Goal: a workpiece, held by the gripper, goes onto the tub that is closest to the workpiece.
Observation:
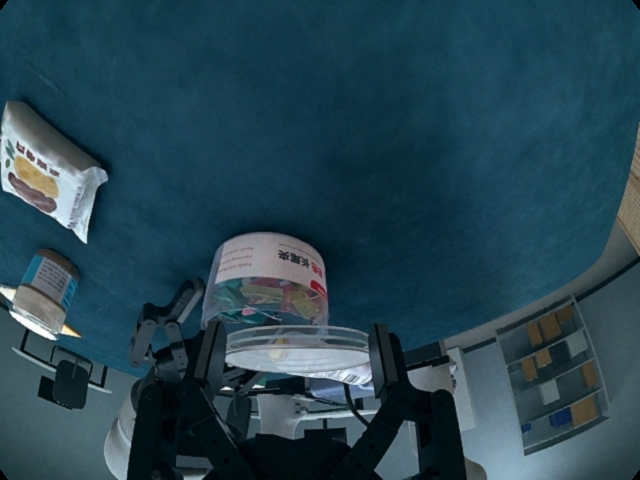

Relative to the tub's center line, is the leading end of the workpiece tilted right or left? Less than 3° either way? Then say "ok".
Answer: ok
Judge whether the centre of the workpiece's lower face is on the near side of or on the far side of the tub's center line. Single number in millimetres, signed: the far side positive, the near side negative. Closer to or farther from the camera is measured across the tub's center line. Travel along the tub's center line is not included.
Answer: -18.5
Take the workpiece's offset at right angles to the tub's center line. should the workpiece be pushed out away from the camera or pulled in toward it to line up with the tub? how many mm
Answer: pushed out away from the camera, 18.5 mm
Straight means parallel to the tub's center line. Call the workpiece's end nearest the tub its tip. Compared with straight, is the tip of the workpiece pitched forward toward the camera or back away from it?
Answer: The tip is pitched forward toward the camera.
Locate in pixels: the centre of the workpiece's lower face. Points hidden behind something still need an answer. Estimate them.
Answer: (298, 346)
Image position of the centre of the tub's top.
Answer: (264, 333)
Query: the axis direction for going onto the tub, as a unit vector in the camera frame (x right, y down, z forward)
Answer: [-0.04, -0.76, 0.64]
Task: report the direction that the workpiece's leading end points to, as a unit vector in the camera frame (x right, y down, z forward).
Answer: [-0.04, -0.81, 0.58]
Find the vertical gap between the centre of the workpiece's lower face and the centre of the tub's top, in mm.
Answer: 15.0 mm
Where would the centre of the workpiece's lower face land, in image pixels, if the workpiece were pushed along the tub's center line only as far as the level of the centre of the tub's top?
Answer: (297, 326)
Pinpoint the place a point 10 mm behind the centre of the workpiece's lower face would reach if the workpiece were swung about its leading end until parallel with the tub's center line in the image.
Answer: (298, 360)
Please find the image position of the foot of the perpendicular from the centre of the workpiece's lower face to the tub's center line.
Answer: (263, 352)
